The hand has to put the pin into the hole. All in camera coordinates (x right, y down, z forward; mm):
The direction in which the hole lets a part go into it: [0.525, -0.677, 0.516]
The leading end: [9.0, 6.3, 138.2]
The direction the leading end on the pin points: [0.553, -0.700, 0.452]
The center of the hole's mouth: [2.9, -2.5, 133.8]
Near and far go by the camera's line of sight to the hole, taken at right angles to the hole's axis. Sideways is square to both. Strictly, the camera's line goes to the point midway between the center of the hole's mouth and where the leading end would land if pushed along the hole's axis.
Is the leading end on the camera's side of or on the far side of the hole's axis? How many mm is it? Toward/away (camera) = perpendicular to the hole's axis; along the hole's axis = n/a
Far side, 5.9 mm
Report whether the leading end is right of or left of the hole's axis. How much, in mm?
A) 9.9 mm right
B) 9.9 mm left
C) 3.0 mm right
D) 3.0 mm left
A
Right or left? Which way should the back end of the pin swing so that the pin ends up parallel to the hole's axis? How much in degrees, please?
Right, 1°
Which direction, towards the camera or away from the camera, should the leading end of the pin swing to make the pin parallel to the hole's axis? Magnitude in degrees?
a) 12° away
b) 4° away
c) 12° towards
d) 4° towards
b
